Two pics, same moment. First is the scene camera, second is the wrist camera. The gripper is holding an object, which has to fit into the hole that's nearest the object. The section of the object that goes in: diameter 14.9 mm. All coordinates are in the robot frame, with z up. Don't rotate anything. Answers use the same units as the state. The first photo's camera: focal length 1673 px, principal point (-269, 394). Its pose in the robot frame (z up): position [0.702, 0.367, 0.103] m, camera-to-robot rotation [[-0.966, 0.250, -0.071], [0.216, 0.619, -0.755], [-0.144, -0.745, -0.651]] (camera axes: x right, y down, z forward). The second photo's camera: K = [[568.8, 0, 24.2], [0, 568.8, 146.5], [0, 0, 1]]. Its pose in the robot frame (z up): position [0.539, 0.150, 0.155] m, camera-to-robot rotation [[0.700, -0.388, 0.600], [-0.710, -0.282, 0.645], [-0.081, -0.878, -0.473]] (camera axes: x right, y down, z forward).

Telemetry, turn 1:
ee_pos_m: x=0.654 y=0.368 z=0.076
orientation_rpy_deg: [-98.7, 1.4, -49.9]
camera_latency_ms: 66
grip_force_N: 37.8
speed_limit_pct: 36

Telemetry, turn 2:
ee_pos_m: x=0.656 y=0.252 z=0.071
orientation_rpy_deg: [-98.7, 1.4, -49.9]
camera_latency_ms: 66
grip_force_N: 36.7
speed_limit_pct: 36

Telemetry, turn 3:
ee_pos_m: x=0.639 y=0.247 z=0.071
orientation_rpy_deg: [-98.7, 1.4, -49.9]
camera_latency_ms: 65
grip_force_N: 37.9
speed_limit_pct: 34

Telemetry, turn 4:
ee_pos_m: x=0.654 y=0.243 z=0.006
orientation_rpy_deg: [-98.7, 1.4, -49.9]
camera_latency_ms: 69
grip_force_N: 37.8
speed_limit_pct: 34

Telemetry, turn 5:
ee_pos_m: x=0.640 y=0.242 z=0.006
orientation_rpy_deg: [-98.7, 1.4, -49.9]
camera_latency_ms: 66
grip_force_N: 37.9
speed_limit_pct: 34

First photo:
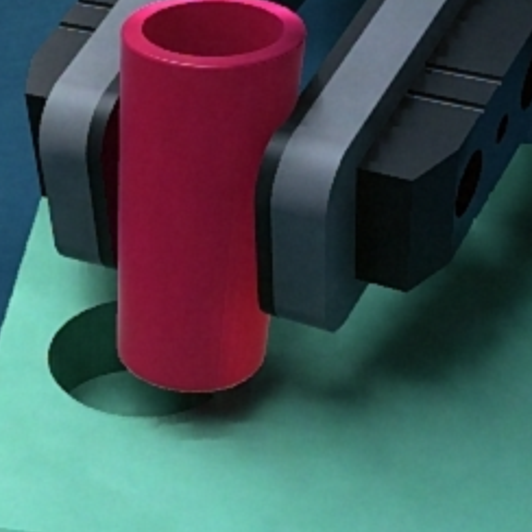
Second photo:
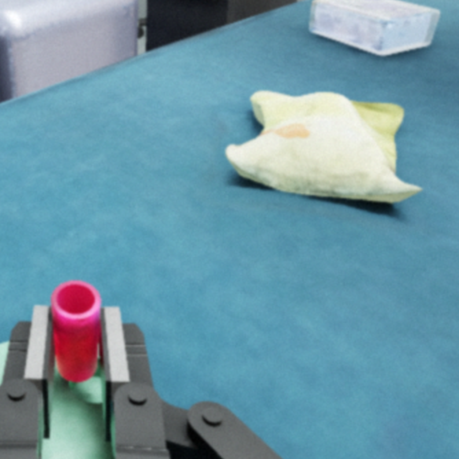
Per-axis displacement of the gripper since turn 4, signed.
x=-0.014 y=-0.001 z=0.000
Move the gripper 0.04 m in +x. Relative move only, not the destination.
x=0.040 y=0.000 z=0.000
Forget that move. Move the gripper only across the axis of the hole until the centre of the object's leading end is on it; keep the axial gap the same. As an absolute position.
x=0.642 y=0.235 z=0.006
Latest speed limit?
34%
